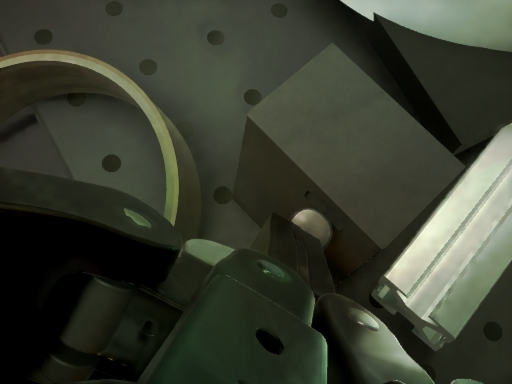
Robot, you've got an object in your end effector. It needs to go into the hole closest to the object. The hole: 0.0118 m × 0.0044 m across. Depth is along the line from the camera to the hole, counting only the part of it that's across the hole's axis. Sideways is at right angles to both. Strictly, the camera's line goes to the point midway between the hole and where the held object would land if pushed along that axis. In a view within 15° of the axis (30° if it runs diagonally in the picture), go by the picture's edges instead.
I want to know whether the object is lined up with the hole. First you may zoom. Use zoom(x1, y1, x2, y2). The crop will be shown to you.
zoom(290, 170, 390, 270)
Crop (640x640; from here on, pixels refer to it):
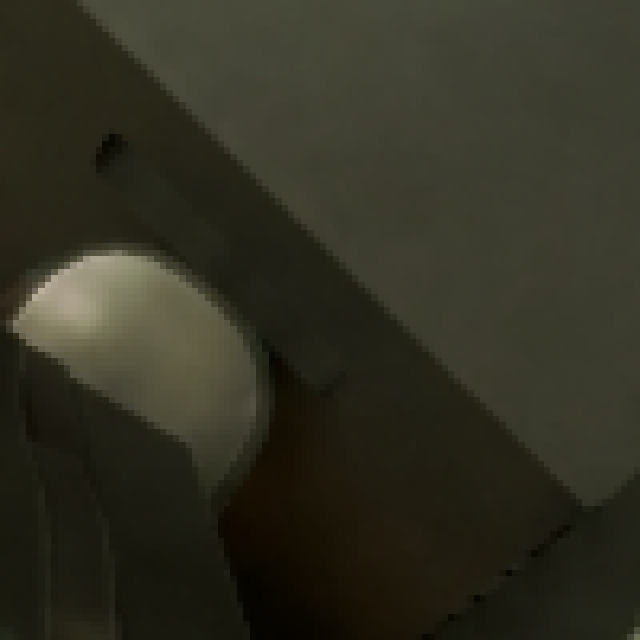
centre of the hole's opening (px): [218, 264]
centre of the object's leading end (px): [198, 285]
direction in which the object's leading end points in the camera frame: [0.59, -0.75, 0.30]
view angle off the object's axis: 70°
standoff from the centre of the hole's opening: 0.0017 m
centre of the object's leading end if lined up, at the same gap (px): [186, 295]
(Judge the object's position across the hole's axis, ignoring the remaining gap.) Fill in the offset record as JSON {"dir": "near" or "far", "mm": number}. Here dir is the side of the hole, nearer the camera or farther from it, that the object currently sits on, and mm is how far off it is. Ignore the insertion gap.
{"dir": "near", "mm": 1.6}
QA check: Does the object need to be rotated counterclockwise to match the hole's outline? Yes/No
Yes
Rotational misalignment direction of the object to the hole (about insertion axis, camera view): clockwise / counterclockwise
clockwise
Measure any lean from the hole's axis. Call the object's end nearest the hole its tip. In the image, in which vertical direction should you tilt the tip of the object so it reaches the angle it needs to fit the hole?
Down
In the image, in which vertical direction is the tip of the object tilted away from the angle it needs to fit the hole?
Up
